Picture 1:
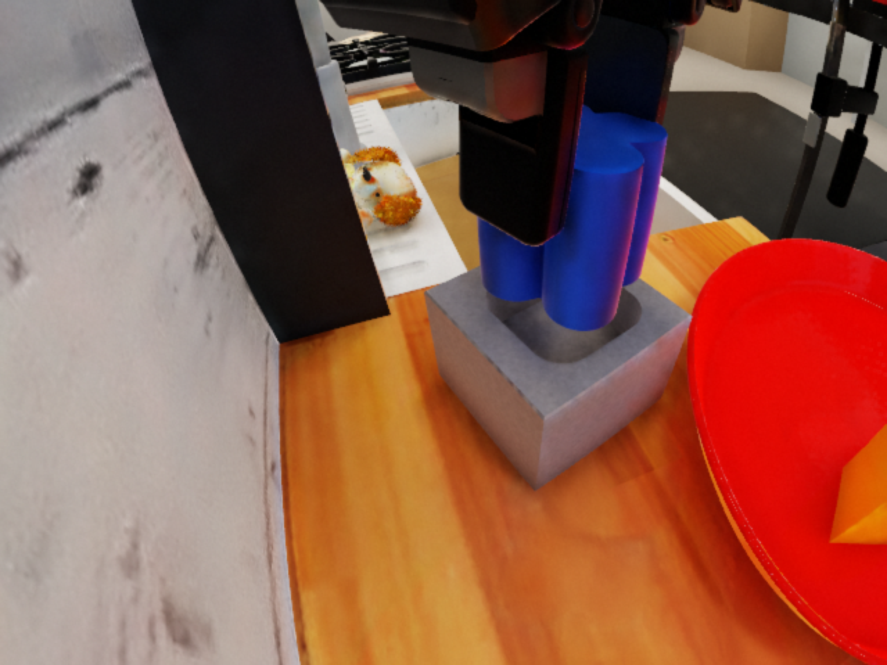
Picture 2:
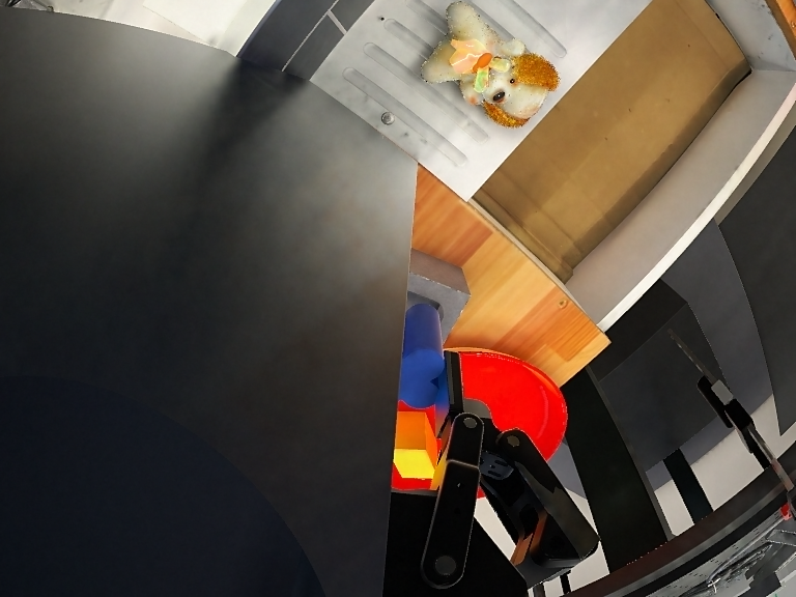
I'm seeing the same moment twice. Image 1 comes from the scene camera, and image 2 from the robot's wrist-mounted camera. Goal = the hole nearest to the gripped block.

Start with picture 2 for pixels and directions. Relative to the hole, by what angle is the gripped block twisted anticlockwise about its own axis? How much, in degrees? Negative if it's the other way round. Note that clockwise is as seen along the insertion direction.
+21
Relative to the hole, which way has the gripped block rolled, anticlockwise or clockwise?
anticlockwise
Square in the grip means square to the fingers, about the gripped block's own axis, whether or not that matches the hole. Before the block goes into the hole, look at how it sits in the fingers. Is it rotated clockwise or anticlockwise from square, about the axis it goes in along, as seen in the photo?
It's rotated anticlockwise from square.
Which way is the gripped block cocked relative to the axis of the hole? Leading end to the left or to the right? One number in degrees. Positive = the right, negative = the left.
+1
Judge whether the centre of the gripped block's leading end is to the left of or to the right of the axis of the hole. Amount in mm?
left, 1 mm
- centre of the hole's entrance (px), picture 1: (563, 302)
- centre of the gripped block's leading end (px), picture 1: (563, 271)
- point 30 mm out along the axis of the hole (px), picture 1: (570, 206)
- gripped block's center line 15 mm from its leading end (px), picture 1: (567, 222)
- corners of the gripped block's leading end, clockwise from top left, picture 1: (466, 285), (537, 219), (650, 260), (597, 343)
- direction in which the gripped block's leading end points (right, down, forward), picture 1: [0.10, 0.68, 0.72]
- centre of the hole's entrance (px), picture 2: (405, 321)
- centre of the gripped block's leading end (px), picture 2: (404, 331)
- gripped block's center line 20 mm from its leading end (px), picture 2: (403, 354)
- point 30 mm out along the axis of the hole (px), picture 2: (405, 353)
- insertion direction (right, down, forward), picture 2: [0.02, -0.47, 0.88]
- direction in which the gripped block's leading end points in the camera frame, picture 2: [0.03, -0.48, 0.87]
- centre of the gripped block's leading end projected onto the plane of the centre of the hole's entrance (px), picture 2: (404, 320)
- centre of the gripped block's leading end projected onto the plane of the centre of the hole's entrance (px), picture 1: (561, 303)
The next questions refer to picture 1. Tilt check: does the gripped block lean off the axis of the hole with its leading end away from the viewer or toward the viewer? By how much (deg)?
away, 1 deg
